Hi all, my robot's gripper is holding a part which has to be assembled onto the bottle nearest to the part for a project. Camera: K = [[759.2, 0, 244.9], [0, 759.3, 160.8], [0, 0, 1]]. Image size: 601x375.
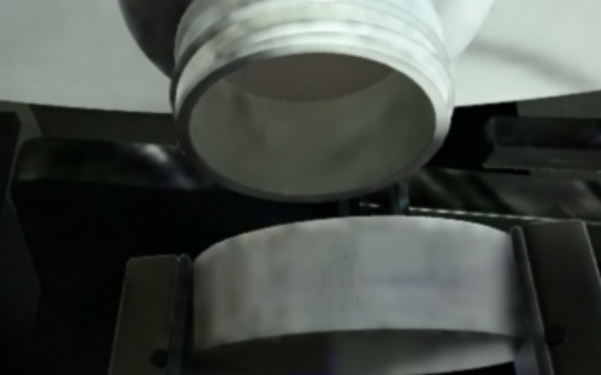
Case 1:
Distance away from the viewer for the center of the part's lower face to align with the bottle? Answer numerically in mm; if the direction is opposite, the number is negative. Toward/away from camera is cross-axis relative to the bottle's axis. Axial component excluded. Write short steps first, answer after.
Leading end at (354, 266), bottle at (310, 134)
Gap along the axis ≈ 15.7 mm
Pushed straight on, it lands at (346, 160)
Its miss has a component of 27.7 px away from the viewer
Scale that way ≈ 4.3 px/mm
Offset = 27.7 / 4.3 = 6.4 mm
Answer: -6.4

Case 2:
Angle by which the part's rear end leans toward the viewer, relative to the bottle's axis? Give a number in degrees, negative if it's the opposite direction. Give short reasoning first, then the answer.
Leading end at (354, 266)
10 mm back along its center line: (359, 349)
If it were straight, that would be at (359, 344)
The difference has a component of 5.7 px away from the viewer
At about 2.97 px/mm, that's 5.7 / 2.97 = 1.9 mm
Its rear end leans asin(1.9 / 10) = 11° that way, so its leading end points toward the viewer
Answer: -11

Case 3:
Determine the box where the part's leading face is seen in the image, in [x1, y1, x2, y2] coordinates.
[192, 215, 525, 300]

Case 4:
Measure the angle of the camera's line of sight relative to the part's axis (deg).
76

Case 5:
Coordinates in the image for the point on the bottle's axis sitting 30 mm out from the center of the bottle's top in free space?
(320, 364)

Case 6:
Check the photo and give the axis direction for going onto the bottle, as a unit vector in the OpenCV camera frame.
[0.01, -0.83, 0.55]

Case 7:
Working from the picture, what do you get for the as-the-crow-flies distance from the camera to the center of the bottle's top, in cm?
9.8 cm

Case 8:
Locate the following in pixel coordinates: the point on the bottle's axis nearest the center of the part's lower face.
(315, 244)
